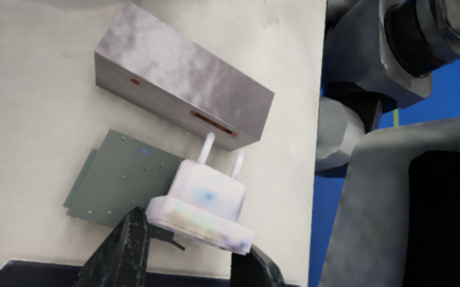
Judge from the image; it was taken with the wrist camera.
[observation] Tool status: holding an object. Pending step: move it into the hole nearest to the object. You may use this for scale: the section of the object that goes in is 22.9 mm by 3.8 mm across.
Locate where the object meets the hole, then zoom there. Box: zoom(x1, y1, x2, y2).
zoom(150, 80, 340, 270)
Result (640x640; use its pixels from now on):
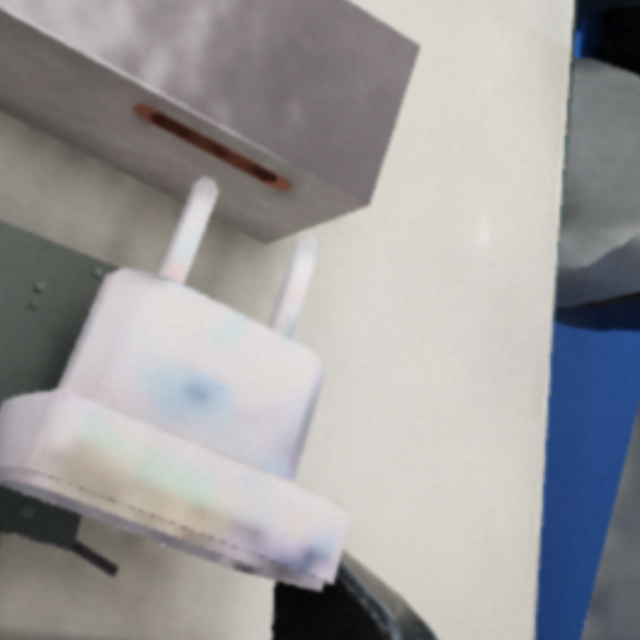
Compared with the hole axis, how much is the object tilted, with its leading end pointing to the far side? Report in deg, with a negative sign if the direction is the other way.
+4
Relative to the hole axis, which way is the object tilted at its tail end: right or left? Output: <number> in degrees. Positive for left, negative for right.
-1
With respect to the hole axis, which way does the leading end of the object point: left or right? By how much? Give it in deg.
1 deg left
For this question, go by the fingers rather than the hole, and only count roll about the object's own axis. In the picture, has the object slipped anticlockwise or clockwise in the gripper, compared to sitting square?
clockwise
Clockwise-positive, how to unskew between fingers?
-3°
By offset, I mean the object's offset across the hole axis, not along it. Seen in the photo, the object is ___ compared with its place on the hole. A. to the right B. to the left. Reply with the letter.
A
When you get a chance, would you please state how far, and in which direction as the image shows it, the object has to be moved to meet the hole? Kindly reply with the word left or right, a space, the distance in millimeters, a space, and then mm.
left 10.2 mm
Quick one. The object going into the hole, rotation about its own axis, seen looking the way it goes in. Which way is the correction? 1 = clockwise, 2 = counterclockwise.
2
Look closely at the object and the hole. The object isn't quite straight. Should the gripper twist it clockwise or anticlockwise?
anticlockwise
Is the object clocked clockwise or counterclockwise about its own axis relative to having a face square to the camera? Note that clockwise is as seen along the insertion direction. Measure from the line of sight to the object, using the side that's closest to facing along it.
clockwise
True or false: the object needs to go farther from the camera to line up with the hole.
True
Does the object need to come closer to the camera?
No.
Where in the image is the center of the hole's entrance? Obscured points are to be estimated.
[214, 149]
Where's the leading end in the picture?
[260, 209]
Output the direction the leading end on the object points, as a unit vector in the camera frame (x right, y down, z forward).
[0.30, -0.86, 0.41]
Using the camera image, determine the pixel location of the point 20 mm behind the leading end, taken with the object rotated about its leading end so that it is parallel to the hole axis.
[215, 331]
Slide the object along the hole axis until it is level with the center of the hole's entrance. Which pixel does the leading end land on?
[280, 157]
